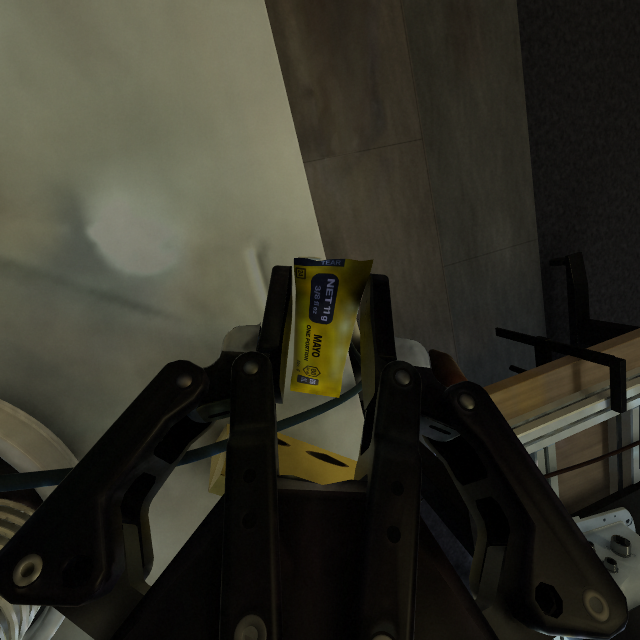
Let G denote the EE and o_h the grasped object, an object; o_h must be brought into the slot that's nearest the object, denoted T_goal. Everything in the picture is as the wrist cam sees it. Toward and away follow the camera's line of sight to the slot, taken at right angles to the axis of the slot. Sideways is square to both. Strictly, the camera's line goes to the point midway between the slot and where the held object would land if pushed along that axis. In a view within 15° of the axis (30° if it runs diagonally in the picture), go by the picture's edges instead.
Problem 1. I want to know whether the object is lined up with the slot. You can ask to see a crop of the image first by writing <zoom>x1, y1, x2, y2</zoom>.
<zoom>200, 180, 470, 450</zoom>
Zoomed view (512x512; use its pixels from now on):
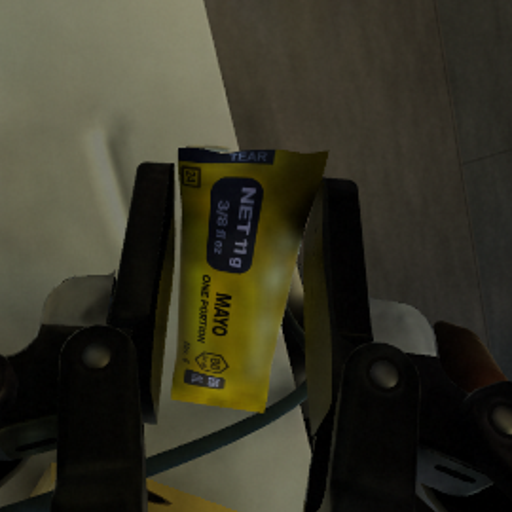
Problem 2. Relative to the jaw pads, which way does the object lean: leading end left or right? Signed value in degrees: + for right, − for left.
-0.3
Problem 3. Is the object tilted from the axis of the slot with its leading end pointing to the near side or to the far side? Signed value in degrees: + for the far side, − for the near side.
18.7
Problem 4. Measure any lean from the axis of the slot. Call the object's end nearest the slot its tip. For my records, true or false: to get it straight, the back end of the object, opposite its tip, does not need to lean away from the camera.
False
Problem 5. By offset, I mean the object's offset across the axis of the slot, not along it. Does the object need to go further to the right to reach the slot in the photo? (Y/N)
N
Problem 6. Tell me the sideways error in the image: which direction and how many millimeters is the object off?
Right, 6.3 mm
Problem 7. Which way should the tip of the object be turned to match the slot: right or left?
Left
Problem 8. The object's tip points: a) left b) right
b
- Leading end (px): (217, 405)
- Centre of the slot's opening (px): (127, 487)
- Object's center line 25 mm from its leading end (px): (223, 361)
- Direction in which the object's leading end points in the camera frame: [-0.08, 0.67, 0.74]
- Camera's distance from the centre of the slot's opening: 24.2 cm
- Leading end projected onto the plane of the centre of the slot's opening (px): (145, 493)
